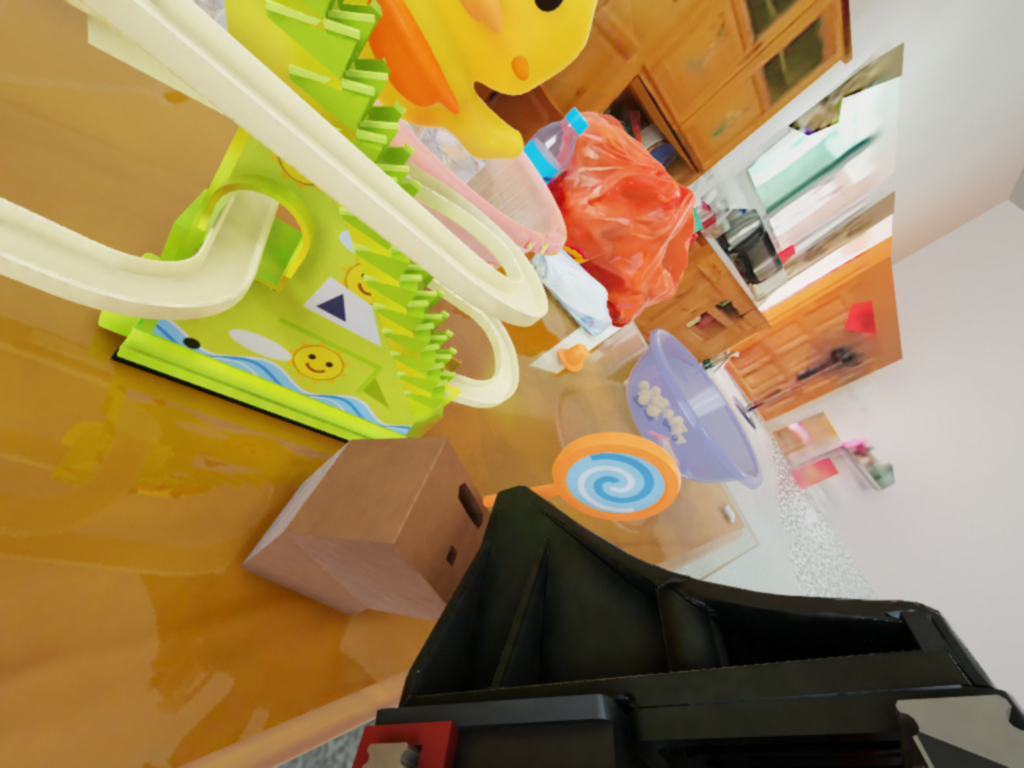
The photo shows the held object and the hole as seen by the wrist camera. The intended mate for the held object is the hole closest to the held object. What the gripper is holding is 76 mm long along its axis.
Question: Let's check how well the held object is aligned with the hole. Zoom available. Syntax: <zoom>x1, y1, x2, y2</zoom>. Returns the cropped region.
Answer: <zoom>390, 350, 700, 660</zoom>
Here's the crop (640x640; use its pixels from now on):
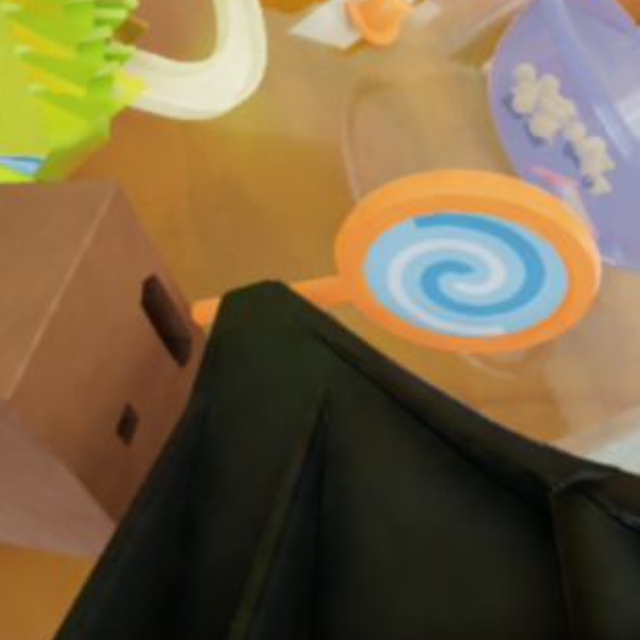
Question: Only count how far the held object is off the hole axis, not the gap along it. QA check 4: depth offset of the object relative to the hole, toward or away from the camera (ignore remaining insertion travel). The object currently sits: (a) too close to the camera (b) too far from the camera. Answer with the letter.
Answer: b
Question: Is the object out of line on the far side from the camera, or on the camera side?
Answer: On the far side from the camera, 5.4 mm.
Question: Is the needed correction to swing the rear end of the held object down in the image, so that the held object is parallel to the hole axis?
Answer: yes
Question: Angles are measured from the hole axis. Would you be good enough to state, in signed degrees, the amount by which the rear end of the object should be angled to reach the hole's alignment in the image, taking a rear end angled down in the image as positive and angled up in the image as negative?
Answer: +10°
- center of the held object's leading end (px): [194, 314]
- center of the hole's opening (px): [167, 322]
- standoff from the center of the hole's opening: 2.7 mm
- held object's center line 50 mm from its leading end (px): [439, 271]
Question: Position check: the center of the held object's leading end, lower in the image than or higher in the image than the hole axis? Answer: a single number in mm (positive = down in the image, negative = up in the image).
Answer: -1.7
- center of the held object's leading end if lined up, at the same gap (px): [180, 322]
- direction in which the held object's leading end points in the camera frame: [-0.85, 0.27, 0.44]
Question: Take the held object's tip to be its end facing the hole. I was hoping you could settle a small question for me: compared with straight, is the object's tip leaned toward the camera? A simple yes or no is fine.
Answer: No
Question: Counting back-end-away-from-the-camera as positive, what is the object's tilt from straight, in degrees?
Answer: -7 degrees
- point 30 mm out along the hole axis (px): [317, 329]
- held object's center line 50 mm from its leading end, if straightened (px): [454, 326]
